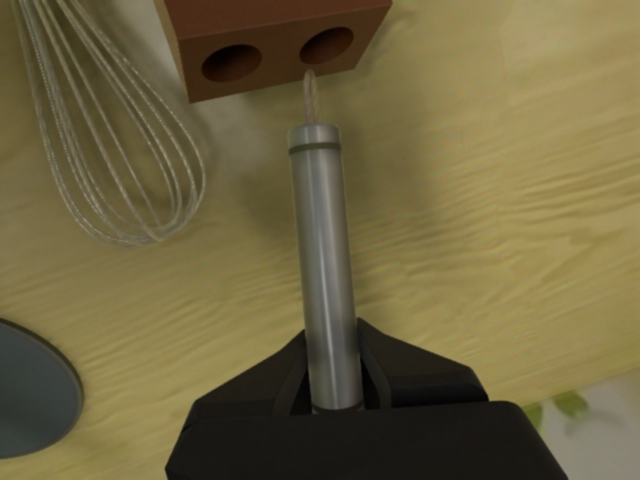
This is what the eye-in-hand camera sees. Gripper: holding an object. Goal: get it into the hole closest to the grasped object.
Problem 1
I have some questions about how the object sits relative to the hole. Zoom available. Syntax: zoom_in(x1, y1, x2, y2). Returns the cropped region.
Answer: zoom_in(180, 20, 490, 330)
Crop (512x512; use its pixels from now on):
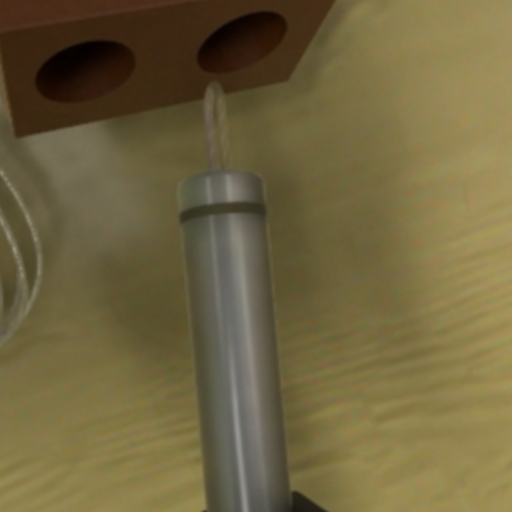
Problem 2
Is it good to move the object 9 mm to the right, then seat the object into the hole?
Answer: Not yet. Swing the object's rear end 15° to the right and 2° nearer to the camera, pivoting on its leading end. Then make that move, and guide it straight in.
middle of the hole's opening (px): (242, 44)
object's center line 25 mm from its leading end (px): (221, 200)
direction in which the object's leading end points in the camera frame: [-0.09, -1.00, -0.04]
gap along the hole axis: 5 mm
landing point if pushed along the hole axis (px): (204, 62)
